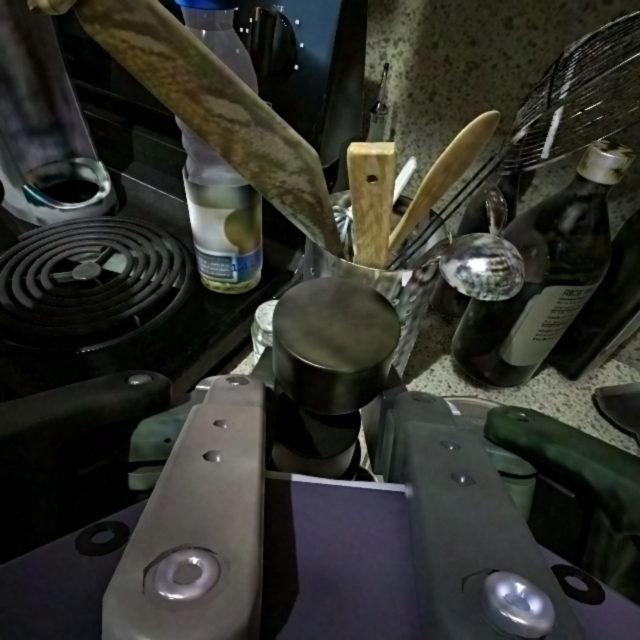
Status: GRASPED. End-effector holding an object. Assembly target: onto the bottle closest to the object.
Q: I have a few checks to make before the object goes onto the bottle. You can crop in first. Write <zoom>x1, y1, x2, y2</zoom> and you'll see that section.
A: <zoom>240, 240, 460, 460</zoom>
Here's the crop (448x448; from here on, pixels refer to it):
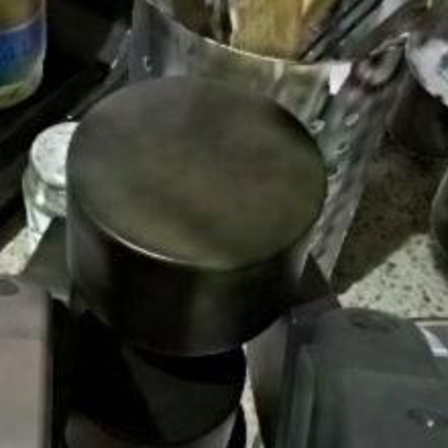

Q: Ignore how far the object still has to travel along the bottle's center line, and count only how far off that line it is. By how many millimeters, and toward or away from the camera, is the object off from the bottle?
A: 8 mm away from the camera.

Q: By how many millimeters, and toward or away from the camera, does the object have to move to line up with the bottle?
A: 8 mm toward the camera.

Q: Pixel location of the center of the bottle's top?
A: (155, 357)

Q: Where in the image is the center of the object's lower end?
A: (182, 259)

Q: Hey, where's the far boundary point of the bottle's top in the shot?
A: (167, 282)

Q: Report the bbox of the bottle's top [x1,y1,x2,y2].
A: [64, 283, 246, 444]

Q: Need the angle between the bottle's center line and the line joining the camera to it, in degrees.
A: 32°

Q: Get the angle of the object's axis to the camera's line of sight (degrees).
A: 37°

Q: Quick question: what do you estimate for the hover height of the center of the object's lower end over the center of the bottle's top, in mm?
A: 11 mm

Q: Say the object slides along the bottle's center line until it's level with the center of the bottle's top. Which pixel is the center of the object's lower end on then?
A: (174, 307)
